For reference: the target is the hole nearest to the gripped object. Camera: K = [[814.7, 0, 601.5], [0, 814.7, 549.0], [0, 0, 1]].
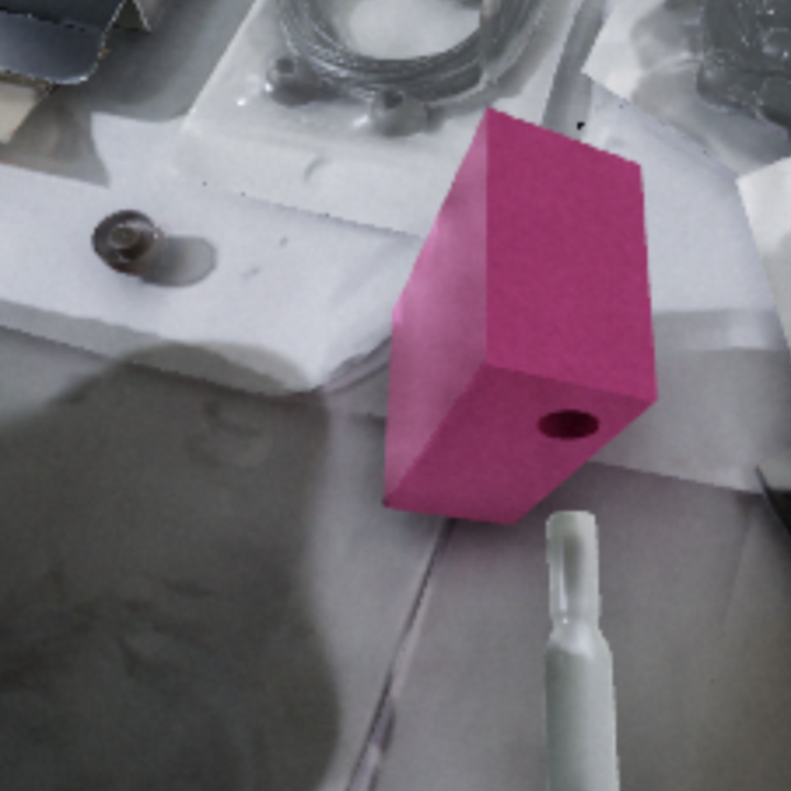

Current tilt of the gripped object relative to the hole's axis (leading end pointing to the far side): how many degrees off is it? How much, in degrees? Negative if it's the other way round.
-4

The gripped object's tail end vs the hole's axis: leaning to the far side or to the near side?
Far side

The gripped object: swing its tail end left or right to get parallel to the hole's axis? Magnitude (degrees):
Left, 1°

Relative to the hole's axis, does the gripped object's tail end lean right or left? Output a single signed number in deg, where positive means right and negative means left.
1

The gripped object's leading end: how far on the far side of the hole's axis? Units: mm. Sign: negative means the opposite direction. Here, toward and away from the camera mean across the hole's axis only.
-9.4
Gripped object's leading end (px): (571, 516)
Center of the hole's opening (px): (568, 425)
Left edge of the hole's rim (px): (536, 426)
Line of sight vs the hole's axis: 63°
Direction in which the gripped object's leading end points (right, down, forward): [-0.05, -0.97, 0.25]
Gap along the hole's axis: 17.8 mm
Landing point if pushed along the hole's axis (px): (567, 394)
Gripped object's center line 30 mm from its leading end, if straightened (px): (578, 752)
